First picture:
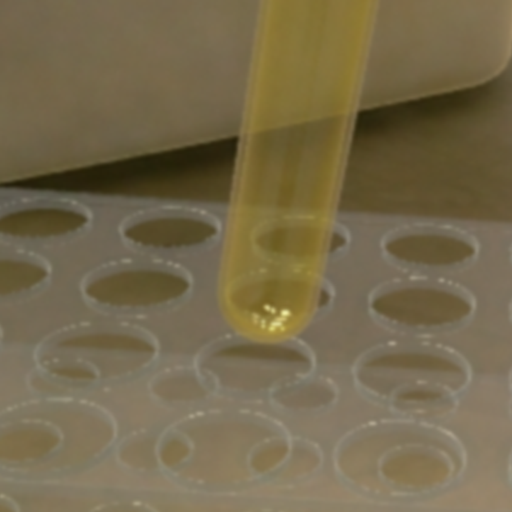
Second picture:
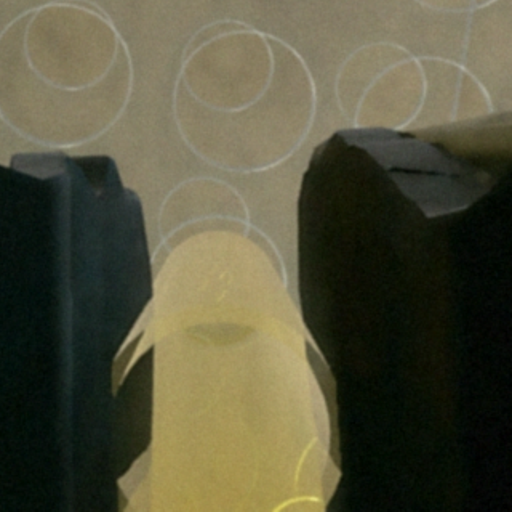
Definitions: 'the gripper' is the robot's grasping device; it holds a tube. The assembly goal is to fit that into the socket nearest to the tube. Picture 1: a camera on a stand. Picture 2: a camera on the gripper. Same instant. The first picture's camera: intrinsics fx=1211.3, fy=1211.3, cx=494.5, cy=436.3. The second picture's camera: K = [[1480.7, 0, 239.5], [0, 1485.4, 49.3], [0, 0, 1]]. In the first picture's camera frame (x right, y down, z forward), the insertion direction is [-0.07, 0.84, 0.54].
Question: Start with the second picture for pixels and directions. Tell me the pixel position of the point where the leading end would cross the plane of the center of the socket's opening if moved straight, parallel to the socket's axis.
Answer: [216, 278]
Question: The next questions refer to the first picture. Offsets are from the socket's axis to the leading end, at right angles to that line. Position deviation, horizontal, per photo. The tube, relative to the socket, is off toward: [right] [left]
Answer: Right
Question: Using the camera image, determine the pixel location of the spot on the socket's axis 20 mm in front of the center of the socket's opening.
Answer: [248, 201]
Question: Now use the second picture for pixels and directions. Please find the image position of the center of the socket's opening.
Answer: [216, 285]
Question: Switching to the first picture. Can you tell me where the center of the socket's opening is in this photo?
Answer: [255, 360]
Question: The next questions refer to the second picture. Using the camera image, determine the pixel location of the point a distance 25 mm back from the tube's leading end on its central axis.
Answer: [218, 315]
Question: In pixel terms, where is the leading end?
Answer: [217, 287]
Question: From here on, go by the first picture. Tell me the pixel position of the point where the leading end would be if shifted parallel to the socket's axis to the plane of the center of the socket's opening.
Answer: [261, 359]
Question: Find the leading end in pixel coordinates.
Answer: [260, 337]
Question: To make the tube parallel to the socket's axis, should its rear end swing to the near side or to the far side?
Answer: near side
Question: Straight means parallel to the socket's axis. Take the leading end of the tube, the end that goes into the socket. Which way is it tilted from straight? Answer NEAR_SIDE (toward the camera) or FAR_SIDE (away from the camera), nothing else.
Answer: NEAR_SIDE
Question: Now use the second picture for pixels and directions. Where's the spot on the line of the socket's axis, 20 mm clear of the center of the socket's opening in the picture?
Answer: [229, 350]
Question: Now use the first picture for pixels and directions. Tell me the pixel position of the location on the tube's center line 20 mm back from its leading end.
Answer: [289, 175]
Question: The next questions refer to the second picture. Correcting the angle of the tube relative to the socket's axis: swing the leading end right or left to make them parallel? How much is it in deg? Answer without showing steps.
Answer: left, 1.0 degrees
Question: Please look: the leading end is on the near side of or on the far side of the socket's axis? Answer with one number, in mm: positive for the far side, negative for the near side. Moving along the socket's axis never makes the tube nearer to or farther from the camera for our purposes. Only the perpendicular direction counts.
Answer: -0.7
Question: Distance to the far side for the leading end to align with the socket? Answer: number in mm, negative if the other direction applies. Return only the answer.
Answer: 0.7
